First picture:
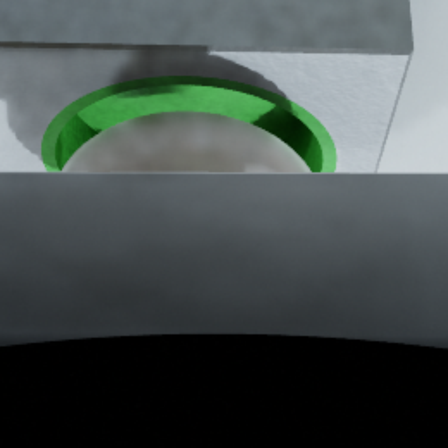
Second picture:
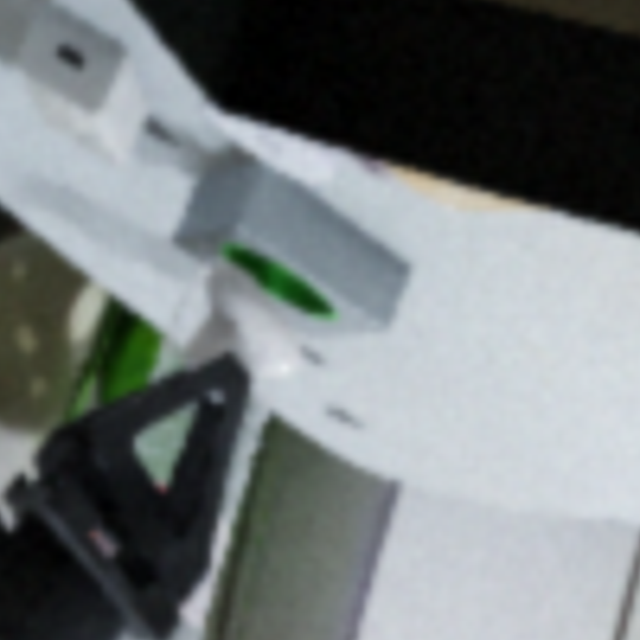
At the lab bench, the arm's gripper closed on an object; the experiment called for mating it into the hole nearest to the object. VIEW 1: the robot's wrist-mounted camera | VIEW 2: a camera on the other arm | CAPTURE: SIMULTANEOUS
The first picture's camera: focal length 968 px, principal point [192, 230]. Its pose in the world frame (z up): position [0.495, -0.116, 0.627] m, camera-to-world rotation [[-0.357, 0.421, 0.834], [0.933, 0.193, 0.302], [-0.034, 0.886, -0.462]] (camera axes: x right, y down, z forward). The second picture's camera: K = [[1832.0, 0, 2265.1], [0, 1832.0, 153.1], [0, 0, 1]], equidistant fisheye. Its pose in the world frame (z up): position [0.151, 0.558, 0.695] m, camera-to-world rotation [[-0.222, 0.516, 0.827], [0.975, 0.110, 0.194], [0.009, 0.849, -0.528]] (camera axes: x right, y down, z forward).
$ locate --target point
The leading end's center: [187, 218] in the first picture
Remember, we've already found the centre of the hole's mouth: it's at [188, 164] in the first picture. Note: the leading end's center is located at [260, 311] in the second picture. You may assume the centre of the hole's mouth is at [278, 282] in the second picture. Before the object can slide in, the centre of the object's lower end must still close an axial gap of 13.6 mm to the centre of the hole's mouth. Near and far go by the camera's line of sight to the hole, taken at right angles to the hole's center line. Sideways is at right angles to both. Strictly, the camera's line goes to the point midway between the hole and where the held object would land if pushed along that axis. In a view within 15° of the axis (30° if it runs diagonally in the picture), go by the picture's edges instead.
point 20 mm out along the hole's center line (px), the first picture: [184, 257]
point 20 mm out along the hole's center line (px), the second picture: [260, 331]
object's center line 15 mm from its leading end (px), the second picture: [237, 339]
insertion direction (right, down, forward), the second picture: [-0.01, -0.85, 0.53]
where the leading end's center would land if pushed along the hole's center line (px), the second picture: [273, 278]
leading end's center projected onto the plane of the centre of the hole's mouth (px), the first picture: [190, 155]
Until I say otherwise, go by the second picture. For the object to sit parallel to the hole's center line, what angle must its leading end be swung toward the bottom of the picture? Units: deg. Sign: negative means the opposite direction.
-18
